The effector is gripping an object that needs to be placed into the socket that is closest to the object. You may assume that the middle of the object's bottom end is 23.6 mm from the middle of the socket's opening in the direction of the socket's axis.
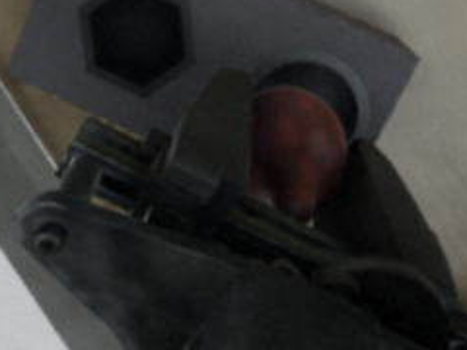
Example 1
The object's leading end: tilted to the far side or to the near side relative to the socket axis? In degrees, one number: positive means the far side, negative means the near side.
-8
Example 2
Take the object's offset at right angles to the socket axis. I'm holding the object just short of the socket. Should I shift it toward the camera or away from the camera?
I should shift it away from the camera.
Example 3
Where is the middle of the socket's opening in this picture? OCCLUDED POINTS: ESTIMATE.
(303, 113)
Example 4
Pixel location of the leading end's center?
(282, 131)
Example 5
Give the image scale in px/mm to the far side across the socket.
3.0
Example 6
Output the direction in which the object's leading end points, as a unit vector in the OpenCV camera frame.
[0.02, -0.30, 0.95]
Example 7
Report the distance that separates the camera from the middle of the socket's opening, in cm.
19.4 cm
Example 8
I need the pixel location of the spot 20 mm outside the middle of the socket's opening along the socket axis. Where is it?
(306, 135)
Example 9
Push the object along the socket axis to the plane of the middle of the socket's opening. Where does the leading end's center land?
(282, 106)
